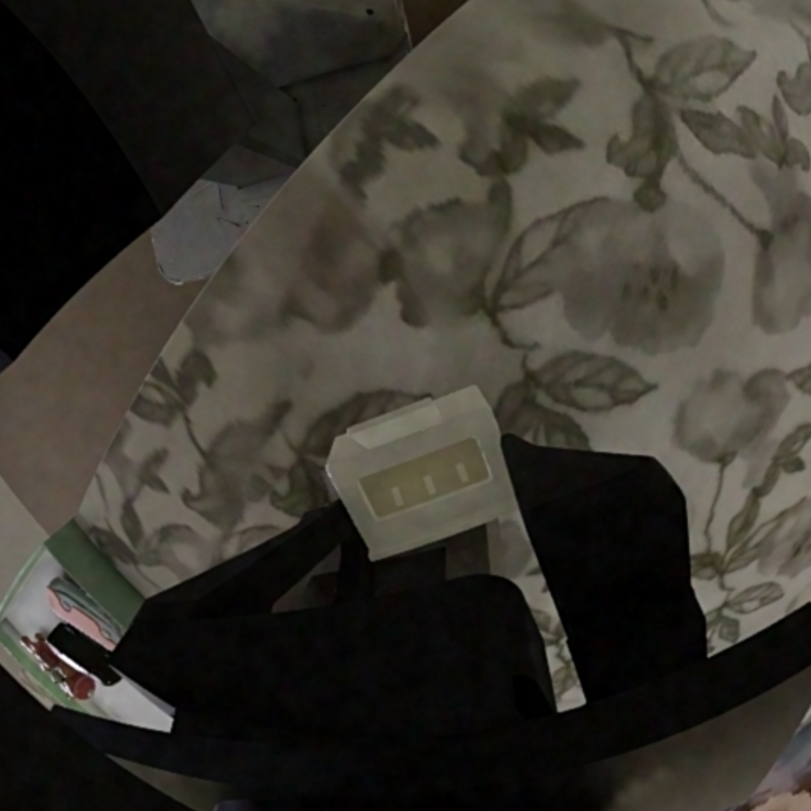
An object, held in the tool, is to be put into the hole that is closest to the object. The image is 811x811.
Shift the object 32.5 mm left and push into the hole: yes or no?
No. Twist the object 8° clockwise, as seen from its tail end. Then make that move, and slide it straight in.
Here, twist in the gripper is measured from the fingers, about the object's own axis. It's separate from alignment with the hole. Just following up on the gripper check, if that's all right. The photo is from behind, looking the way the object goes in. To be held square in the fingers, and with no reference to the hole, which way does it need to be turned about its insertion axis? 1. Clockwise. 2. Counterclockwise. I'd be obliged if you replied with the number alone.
1
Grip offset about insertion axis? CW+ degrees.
-8°
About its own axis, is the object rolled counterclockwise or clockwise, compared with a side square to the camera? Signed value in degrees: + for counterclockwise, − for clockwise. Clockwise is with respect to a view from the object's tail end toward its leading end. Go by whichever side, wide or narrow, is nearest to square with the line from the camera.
-7
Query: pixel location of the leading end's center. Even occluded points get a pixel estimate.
[444, 516]
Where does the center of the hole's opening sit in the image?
[367, 590]
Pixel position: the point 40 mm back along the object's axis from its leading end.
[394, 403]
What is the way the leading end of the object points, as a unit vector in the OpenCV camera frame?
[0.35, 0.92, 0.19]
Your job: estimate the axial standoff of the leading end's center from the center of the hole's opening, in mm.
12.6 mm
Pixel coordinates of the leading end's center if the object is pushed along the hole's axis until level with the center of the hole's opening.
[457, 545]
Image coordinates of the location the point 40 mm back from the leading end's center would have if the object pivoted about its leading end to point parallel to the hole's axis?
[393, 404]
